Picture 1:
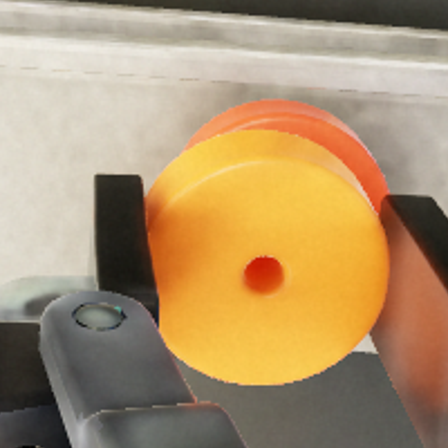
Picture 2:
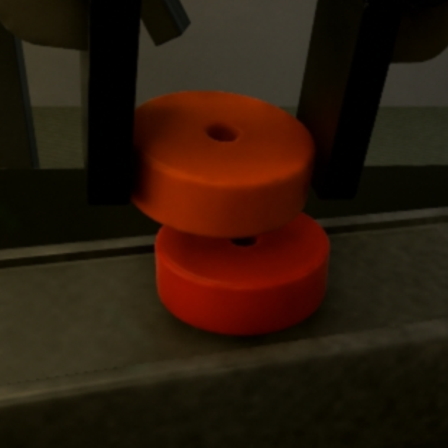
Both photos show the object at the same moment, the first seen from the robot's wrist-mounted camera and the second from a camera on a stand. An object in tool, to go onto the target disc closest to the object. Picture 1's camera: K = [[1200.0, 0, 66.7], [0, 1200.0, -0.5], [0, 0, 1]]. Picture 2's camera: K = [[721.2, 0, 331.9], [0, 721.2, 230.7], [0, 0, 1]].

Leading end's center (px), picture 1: (253, 238)
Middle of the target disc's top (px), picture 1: (281, 223)
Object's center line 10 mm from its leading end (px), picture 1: (263, 271)
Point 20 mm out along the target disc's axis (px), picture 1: (293, 270)
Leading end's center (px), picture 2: (216, 185)
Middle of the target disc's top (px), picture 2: (243, 236)
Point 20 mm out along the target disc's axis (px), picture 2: (244, 142)
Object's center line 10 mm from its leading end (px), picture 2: (222, 139)
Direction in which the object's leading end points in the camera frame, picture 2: [-0.19, 0.80, 0.57]
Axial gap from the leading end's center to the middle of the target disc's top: 11.0 mm
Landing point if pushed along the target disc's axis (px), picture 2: (217, 236)
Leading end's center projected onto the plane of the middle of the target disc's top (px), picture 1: (248, 214)

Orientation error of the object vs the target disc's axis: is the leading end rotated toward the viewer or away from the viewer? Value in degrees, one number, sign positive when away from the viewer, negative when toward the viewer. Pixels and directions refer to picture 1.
-8

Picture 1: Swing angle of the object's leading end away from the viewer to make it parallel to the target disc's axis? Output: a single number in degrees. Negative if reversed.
8

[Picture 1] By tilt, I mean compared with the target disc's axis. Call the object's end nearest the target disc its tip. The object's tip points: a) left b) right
a

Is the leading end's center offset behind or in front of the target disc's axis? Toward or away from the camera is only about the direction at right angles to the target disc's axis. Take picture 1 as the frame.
In front
